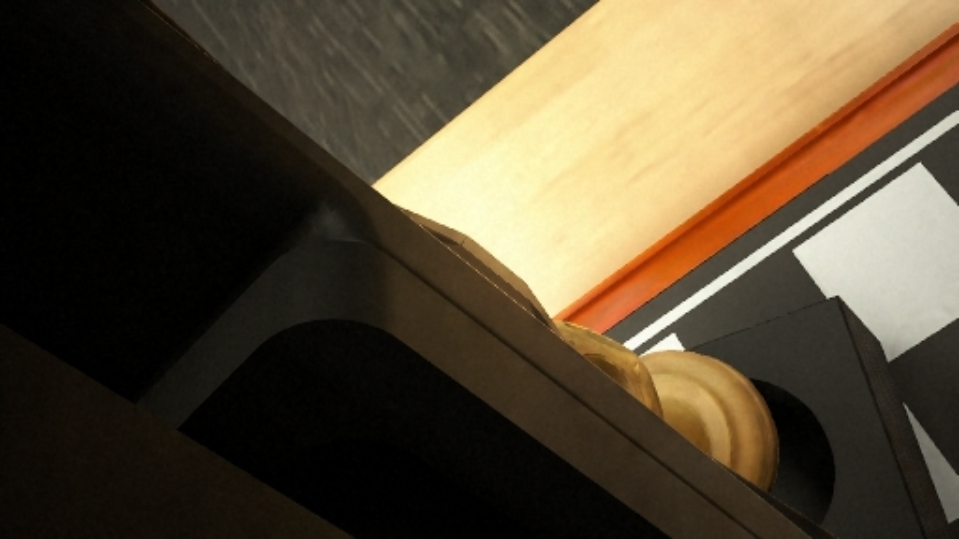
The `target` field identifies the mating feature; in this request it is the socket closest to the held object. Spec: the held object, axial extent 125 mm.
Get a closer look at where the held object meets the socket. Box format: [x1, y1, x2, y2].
[599, 179, 959, 539]
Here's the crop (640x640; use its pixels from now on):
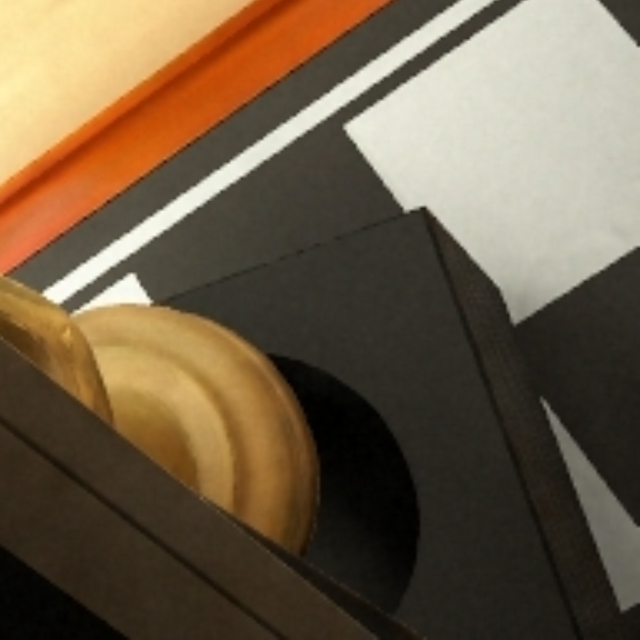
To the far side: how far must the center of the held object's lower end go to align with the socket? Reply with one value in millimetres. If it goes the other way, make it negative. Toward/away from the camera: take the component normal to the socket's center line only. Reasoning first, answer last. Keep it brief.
Leading end at [151, 480], socket at [245, 517]
Gap along the axis ≈ 33.1 mm
Pushed straight in, it lands at [247, 517]
Its miss has a component of 1.0 px to the near side
Scale that way ≈ 8.11 px/mm
Offset = 1.0 / 8.11 = 0.1 mm
=> 0.1
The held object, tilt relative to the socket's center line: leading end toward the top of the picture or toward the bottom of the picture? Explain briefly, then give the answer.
Leading end at [151, 480]
10 mm back along its center line: [116, 473]
If it were straight, that would be at [117, 466]
The difference has a component of 6.8 px toward the bottom of the picture
At about 9.75 px/mm, that's 6.8 / 9.75 = 0.7 mm
Its tail end leans asin(0.7 / 10) = 4° that way, so its leading end points toward the top of the picture
=> Up
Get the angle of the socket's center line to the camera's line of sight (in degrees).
19°
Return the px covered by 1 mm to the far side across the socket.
8.1
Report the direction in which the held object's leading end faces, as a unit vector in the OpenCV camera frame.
[0.53, 0.21, 0.82]
